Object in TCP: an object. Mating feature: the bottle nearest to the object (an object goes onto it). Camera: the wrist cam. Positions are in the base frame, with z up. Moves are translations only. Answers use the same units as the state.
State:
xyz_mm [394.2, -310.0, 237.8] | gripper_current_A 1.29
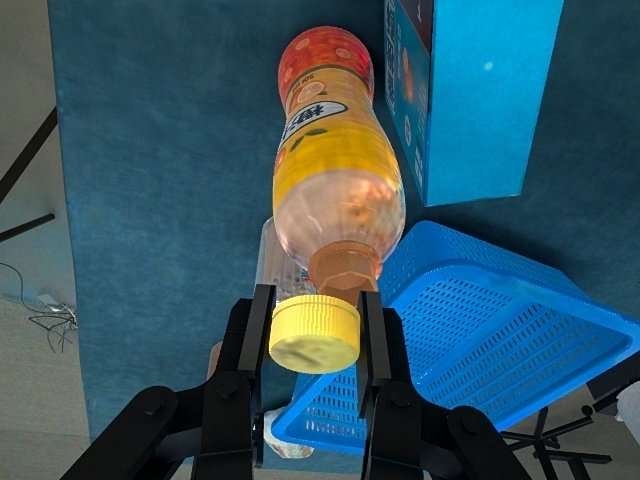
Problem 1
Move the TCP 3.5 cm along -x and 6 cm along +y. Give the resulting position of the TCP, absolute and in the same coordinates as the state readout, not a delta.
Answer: [359.2, -250.0, 237.8]
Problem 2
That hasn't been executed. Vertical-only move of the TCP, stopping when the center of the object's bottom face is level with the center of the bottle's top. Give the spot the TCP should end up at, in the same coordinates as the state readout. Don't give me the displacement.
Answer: [394.2, -310.0, 214.9]
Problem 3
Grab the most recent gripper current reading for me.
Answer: 1.29 A
